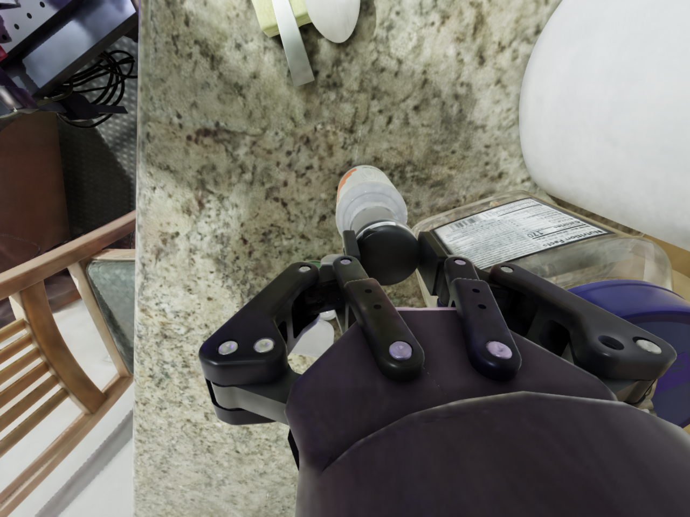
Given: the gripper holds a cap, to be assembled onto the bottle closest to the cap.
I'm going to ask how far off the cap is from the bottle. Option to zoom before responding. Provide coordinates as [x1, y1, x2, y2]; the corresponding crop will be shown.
[340, 170, 450, 280]
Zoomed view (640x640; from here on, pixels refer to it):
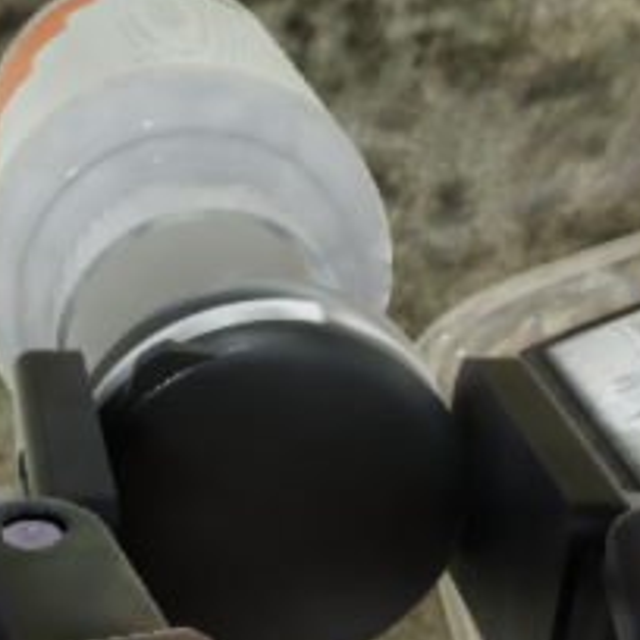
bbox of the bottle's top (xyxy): [54, 207, 351, 486]
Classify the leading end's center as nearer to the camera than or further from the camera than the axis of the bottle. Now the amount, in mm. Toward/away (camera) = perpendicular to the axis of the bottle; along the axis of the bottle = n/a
further, 10.3 mm
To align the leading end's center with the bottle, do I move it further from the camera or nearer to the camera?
nearer
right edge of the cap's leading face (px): [437, 396]
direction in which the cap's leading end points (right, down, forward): [-0.01, -0.52, 0.85]
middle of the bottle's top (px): [202, 352]
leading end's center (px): [252, 450]
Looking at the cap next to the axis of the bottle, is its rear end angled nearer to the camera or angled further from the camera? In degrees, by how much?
further, 5°
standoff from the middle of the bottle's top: 5.1 mm
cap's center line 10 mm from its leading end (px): [264, 498]
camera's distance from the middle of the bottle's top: 17.6 cm
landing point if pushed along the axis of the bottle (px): [246, 431]
